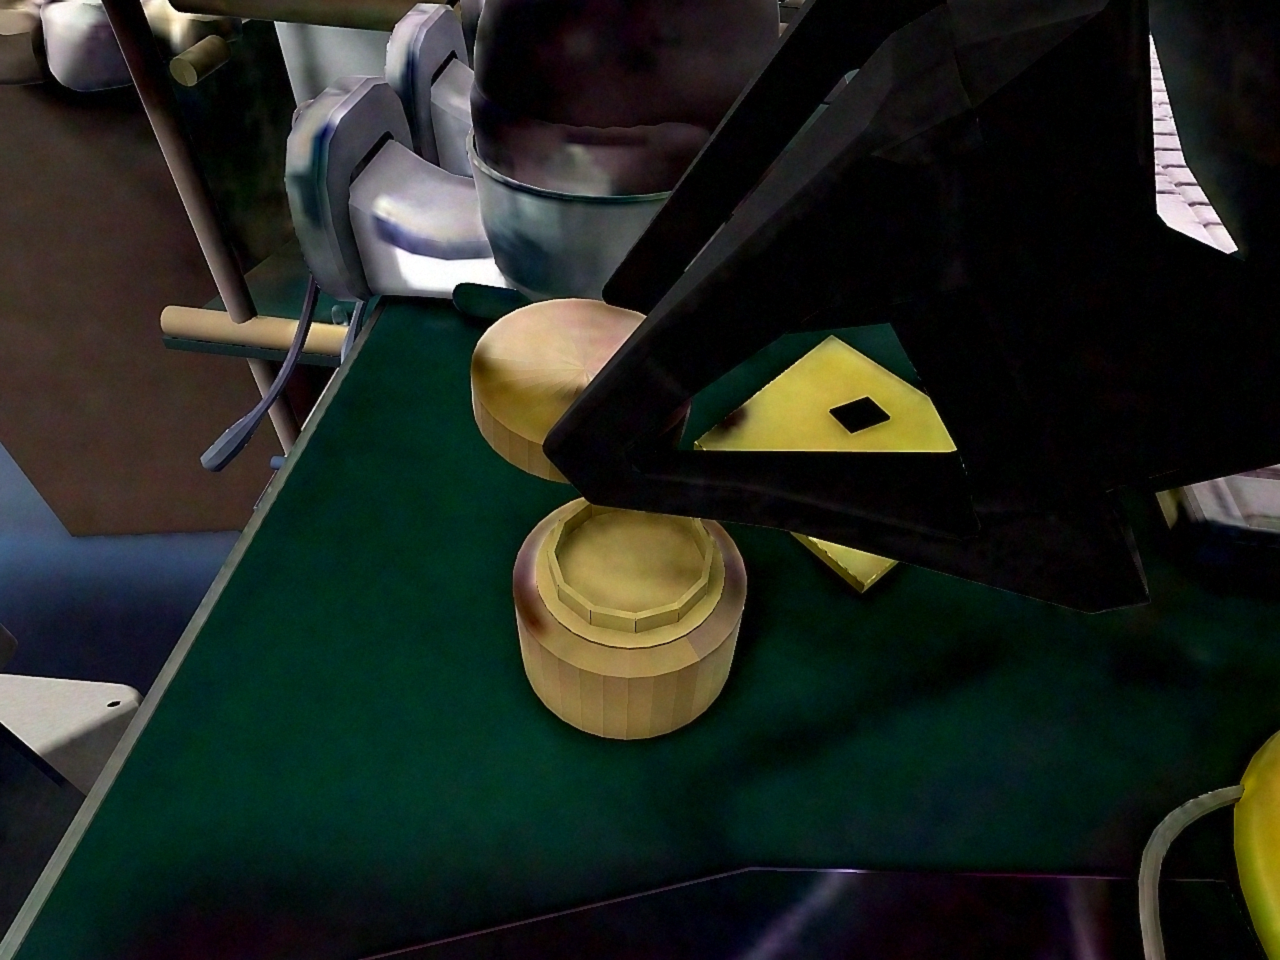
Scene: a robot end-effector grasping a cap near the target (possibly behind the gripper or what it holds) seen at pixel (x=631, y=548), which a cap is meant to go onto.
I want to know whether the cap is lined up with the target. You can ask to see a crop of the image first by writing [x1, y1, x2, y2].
[360, 230, 810, 680]
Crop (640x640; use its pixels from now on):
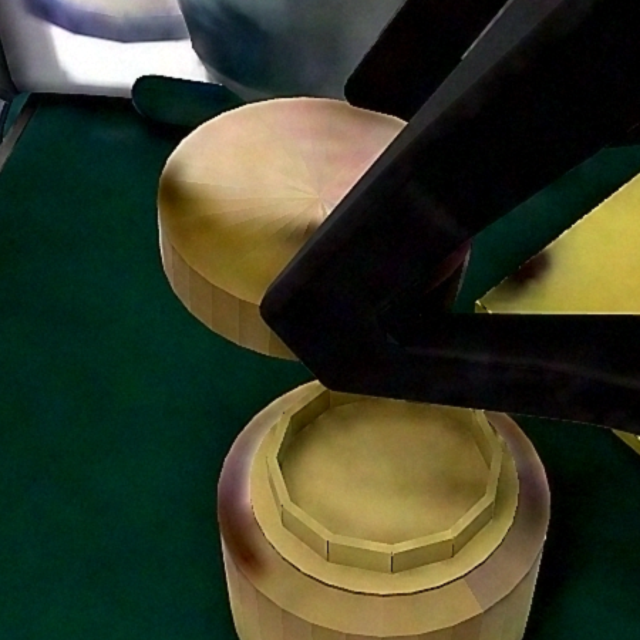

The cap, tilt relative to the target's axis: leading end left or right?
Left

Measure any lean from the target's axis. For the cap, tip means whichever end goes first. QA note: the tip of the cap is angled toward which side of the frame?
Left

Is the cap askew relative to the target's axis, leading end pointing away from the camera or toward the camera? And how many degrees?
Away, 5.2°

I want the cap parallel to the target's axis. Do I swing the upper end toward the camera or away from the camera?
Away

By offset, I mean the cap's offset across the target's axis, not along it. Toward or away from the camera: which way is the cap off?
Away from the camera

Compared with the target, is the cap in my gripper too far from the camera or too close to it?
It's too far from the camera.

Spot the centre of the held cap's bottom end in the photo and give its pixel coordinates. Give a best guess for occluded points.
[315, 244]

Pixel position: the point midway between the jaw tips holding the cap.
[337, 224]

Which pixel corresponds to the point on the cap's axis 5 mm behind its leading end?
[318, 216]

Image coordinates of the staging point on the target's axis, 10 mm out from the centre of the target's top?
[387, 407]

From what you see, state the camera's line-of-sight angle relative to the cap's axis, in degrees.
45.2°

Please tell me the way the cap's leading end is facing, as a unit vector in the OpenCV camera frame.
[-0.12, 0.63, 0.76]

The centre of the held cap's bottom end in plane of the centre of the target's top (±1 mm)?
No

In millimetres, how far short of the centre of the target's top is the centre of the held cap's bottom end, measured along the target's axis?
31 mm

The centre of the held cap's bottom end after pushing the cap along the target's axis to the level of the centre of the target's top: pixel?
[320, 401]

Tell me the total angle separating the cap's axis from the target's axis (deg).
7.2°
